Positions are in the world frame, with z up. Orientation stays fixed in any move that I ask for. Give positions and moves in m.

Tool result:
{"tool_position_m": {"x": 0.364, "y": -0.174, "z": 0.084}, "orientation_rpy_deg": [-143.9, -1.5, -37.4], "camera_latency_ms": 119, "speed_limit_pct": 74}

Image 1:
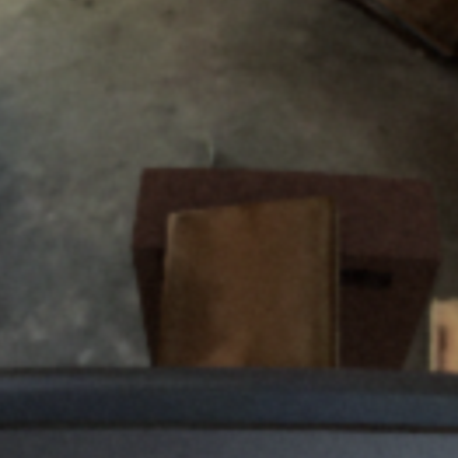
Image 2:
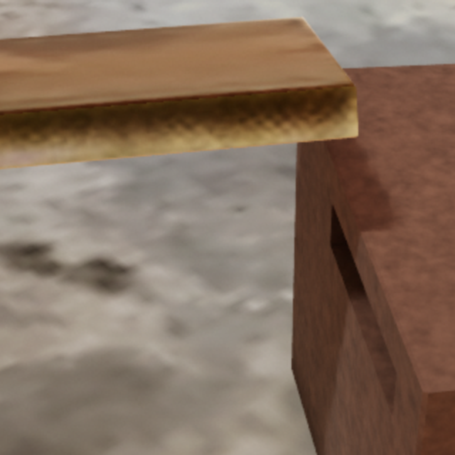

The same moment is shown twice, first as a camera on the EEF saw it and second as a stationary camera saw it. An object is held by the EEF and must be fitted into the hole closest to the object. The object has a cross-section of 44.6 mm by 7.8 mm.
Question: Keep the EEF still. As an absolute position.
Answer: {"x": 0.364, "y": -0.174, "z": 0.084}
